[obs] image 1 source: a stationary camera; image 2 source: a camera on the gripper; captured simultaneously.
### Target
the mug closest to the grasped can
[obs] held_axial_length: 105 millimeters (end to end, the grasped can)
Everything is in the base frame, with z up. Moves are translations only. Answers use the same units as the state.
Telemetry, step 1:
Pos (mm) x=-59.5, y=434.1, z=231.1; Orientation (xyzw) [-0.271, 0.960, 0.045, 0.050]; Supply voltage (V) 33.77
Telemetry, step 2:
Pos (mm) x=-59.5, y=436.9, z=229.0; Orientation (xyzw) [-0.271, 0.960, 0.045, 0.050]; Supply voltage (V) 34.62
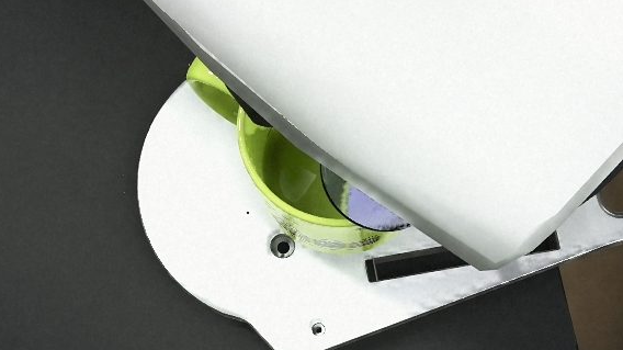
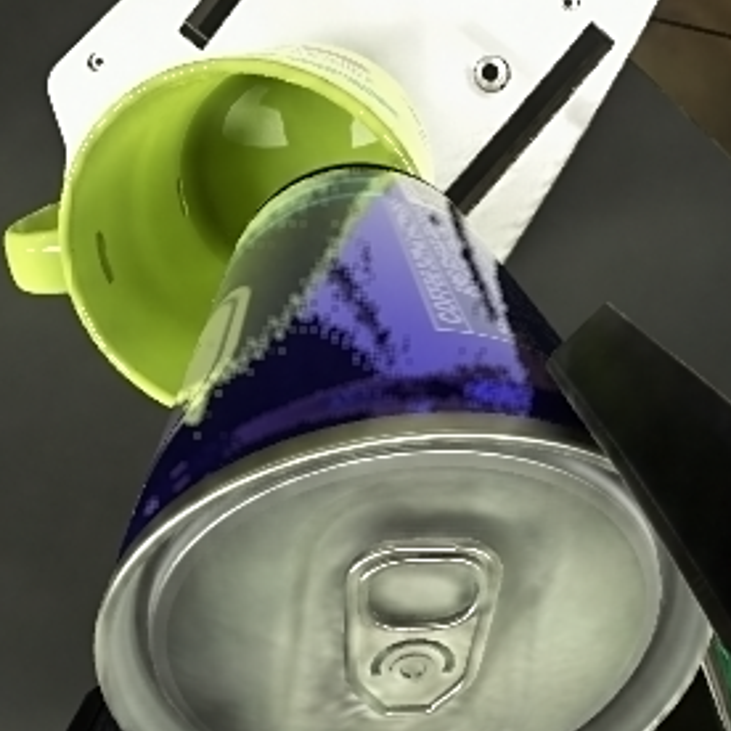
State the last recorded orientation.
[-0.271, 0.960, 0.045, 0.050]

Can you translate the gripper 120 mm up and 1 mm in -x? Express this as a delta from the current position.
x=-1.0, y=0.0, z=120.0
